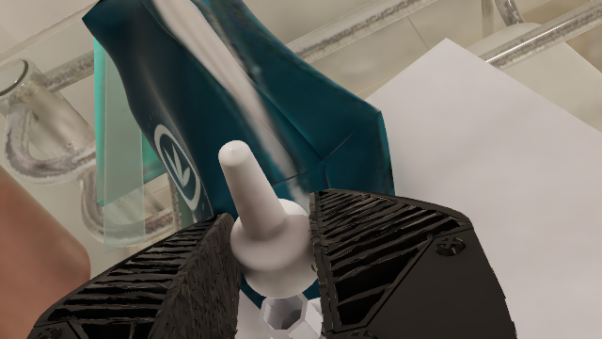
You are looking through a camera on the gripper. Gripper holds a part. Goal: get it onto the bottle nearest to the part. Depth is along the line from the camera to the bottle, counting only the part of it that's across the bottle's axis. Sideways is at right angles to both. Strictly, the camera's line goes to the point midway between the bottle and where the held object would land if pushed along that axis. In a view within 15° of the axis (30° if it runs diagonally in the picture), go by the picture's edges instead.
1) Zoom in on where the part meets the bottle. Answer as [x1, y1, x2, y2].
[130, 29, 440, 339]
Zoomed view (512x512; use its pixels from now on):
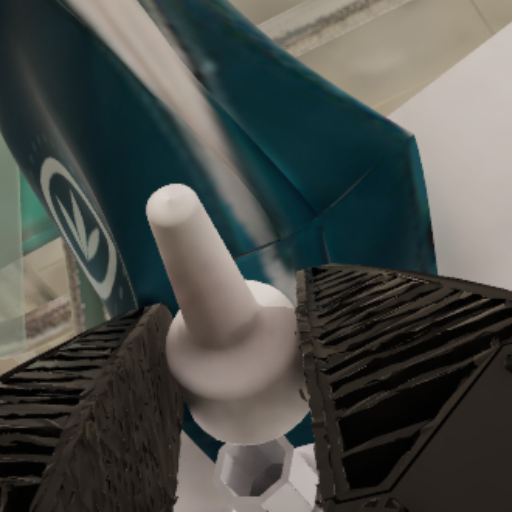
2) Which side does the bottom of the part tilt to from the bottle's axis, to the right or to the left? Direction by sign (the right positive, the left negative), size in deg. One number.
-7.9
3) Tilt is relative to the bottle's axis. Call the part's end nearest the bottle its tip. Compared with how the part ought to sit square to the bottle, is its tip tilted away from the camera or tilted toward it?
Away from the camera
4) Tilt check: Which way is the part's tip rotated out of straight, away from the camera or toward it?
The tip is rotated 6.3° away from the camera.
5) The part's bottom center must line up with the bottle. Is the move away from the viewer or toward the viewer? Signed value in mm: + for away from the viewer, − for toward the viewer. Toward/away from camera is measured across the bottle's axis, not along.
7.9
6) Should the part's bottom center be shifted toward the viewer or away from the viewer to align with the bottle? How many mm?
Away, 7.9 mm
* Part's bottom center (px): (254, 387)
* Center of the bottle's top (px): (252, 464)
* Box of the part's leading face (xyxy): [189, 330, 321, 448]
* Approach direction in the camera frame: [0.38, 0.58, 0.72]
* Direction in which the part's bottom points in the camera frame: [0.21, 0.61, 0.76]
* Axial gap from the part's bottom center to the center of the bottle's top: 24.8 mm
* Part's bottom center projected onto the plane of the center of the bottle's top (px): (316, 462)
